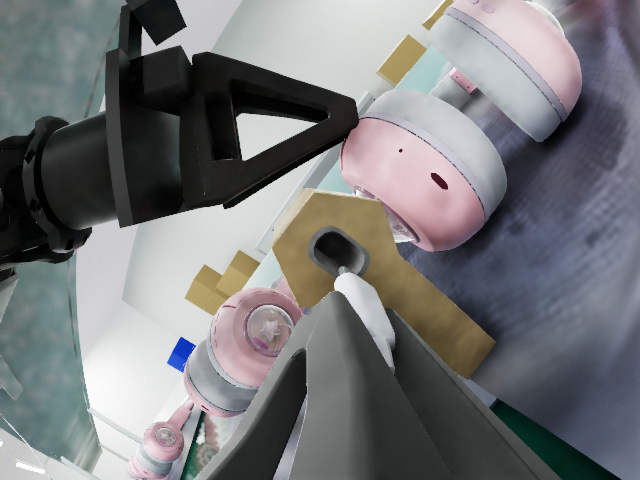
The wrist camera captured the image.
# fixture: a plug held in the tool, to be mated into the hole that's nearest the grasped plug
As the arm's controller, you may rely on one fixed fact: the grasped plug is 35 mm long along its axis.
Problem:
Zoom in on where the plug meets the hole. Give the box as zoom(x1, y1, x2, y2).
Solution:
zoom(270, 190, 430, 350)
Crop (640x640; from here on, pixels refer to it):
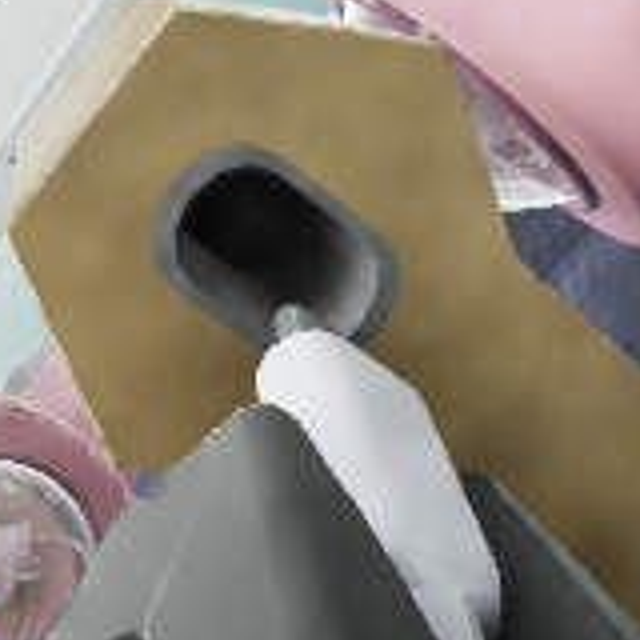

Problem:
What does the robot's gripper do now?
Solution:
Swing the plug's tail end 3° right and 11° up in the image, pivoting on its leading end. Move the plug 2.7 mm left and 5.0 mm up in the image. Then guide it straight in.

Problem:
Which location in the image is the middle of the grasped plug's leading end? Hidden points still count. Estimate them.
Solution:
[323, 343]

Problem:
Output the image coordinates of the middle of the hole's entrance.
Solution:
[278, 261]

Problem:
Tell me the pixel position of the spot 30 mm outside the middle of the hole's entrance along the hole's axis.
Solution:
[406, 434]

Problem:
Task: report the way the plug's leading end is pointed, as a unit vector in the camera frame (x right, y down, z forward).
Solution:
[-0.08, -0.39, 0.92]

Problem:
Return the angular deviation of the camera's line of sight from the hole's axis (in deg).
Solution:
18

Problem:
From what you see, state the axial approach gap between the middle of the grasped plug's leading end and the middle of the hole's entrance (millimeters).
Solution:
2.9

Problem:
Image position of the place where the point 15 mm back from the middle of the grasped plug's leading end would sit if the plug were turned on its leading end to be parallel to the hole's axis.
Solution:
[384, 429]

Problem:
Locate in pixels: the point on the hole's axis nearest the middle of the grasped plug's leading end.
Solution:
[286, 272]

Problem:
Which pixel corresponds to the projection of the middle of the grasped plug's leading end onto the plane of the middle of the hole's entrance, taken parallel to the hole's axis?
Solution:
[314, 330]
